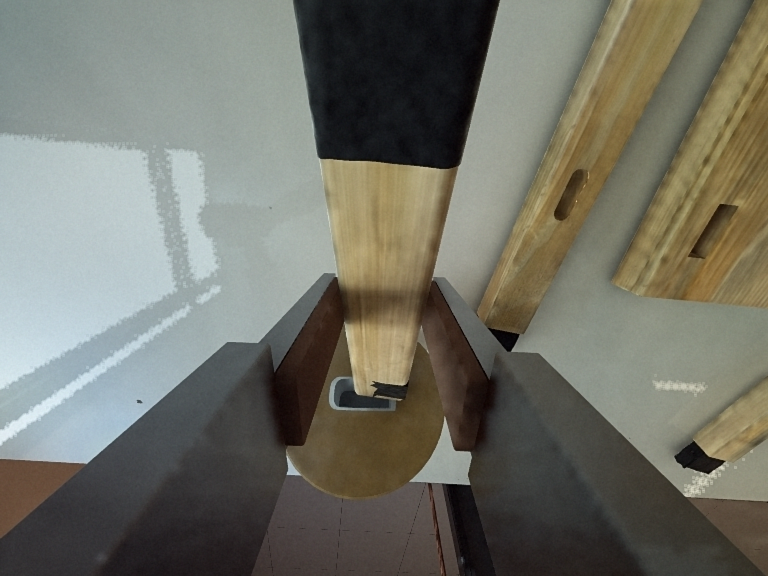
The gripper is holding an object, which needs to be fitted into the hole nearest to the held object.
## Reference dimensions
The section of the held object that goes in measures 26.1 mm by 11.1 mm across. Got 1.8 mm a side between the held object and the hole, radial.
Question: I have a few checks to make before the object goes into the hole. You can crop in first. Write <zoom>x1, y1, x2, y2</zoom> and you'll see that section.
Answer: <zoom>300, 230, 510, 440</zoom>
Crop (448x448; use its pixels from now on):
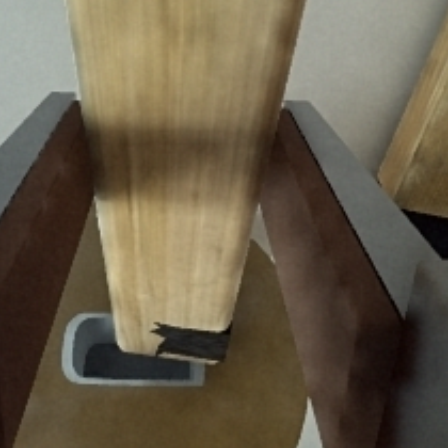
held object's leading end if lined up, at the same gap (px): (133, 344)
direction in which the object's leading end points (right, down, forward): [-0.03, 0.68, 0.73]

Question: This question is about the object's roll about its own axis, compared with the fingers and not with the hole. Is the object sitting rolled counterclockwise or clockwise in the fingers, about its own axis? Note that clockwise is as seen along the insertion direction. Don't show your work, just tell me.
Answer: clockwise
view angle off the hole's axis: 14°

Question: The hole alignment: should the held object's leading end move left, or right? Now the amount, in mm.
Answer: 9 mm left
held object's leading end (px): (171, 338)

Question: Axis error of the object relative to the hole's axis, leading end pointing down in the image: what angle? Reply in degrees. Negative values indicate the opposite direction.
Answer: 6

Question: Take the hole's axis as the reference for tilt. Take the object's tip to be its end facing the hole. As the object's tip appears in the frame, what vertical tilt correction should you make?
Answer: Tip tilted up
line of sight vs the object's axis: 21°
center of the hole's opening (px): (133, 347)

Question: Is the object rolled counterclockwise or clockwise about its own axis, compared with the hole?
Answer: clockwise

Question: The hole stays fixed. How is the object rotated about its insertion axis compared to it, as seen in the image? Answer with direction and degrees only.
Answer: clockwise 7 degrees
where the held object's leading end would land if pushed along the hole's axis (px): (170, 341)
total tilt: 6°
